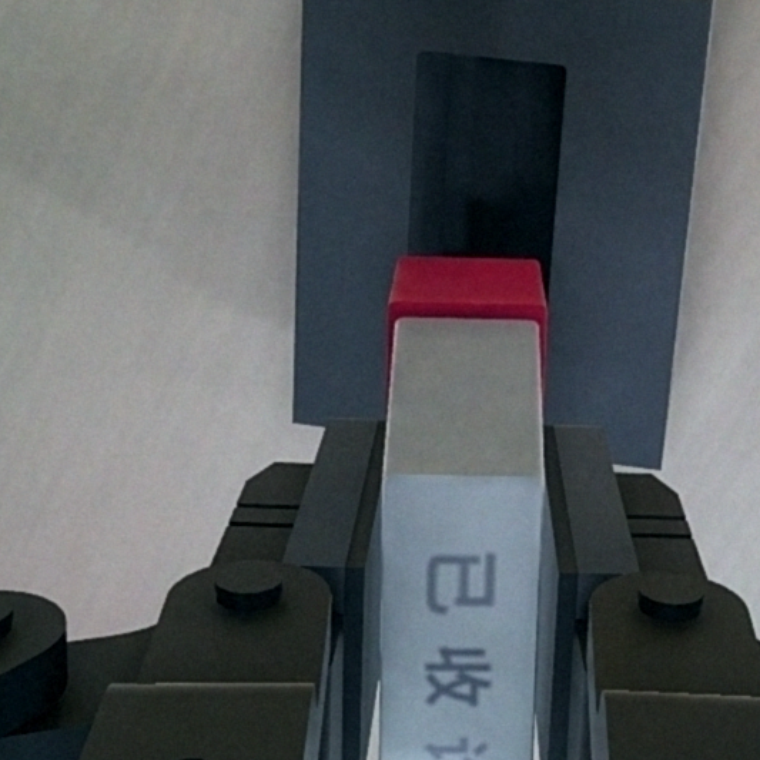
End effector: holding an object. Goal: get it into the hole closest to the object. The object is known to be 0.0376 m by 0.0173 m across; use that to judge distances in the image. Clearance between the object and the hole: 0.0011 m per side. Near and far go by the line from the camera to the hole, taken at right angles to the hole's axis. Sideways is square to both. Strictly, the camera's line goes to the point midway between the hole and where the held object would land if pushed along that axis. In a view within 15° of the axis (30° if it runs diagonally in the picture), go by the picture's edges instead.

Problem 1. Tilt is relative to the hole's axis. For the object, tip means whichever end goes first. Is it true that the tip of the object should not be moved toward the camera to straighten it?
No
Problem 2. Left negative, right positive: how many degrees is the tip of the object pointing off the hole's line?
-7.2°
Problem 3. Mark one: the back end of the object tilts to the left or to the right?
right
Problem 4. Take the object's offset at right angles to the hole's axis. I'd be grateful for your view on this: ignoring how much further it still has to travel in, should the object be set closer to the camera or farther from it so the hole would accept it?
closer
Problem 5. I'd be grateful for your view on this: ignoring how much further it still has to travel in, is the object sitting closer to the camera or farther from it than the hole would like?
farther
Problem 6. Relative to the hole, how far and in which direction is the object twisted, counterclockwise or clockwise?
It's twisted 2.4° counterclockwise.
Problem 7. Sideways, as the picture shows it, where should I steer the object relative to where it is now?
Further left
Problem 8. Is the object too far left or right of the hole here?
right
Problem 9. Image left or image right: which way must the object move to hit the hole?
Image left
